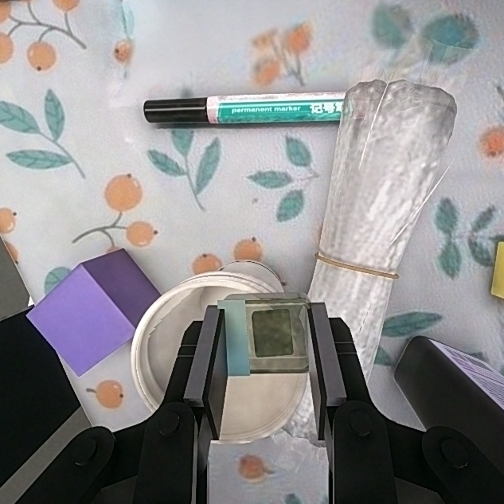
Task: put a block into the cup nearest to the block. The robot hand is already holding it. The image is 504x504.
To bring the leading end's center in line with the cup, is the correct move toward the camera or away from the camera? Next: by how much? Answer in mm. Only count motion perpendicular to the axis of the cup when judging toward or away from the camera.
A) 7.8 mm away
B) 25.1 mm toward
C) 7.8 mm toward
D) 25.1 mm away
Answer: D

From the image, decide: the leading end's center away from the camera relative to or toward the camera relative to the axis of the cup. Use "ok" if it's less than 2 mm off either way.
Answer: toward

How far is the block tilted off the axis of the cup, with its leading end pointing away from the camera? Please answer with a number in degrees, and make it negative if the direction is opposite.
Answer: +5

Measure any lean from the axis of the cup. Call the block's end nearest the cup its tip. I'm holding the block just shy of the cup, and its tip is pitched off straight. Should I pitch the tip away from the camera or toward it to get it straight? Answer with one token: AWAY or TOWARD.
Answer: TOWARD

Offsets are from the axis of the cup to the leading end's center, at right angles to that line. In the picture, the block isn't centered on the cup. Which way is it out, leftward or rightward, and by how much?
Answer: Rightward, 15.4 mm
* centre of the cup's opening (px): (217, 366)
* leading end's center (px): (268, 325)
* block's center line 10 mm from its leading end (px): (266, 333)
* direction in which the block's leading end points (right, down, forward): [0.07, -0.03, 1.00]
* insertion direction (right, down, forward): [0.08, -0.12, 0.99]
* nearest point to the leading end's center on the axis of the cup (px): (216, 370)
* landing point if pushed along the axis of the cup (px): (268, 322)
